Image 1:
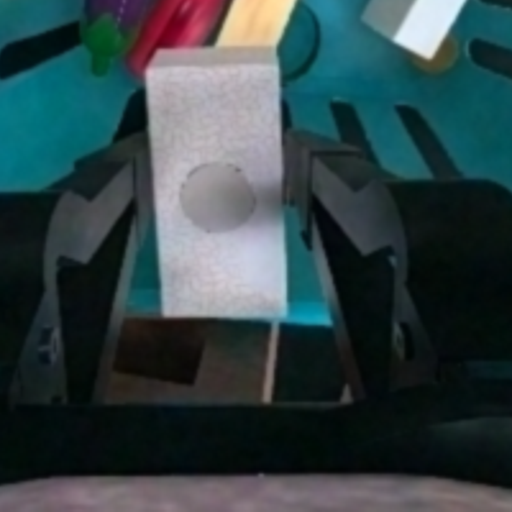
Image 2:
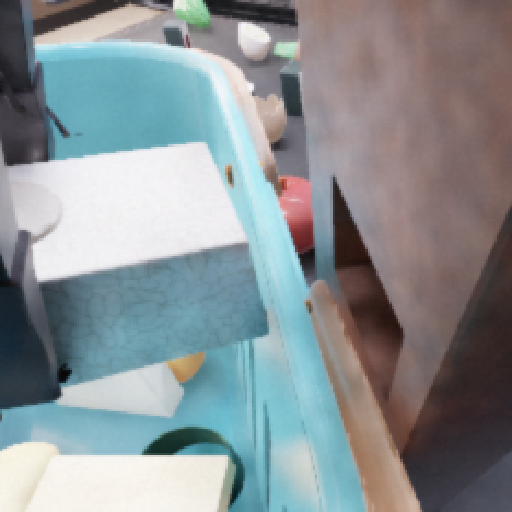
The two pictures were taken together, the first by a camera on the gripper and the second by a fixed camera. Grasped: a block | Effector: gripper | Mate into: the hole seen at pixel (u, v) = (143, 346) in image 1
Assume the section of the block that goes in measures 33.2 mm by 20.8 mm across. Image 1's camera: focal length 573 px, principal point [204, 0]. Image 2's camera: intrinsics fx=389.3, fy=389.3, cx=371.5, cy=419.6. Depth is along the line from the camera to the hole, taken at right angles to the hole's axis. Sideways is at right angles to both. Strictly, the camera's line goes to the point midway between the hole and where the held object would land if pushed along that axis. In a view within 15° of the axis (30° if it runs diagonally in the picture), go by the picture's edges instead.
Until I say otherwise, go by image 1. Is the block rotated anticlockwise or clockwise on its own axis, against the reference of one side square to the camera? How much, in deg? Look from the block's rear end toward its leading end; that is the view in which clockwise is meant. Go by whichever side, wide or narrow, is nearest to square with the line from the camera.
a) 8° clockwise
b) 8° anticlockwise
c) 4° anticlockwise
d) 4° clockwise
d

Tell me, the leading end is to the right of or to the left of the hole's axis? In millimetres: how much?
22.7 mm right

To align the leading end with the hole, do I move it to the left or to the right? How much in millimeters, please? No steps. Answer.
22.7 mm left

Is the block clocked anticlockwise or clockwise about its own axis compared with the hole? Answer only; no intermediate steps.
Anticlockwise

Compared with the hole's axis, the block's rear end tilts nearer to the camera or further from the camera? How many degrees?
1° nearer

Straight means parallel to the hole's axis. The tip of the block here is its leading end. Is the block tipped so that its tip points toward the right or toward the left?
Its tip points toward the right.
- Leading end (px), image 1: [225, 292]
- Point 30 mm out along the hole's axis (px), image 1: [144, 248]
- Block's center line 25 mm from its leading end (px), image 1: [221, 209]
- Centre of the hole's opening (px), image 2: [360, 294]
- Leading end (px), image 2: [238, 239]
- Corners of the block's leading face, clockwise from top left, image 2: [205, 139], [249, 240], [271, 336], [232, 239]
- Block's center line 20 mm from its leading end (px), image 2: [128, 260]
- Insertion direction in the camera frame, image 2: [0.94, -0.27, 0.19]
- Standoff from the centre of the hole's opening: 17.4 mm
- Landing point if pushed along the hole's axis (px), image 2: [325, 224]
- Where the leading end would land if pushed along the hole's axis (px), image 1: [223, 349]
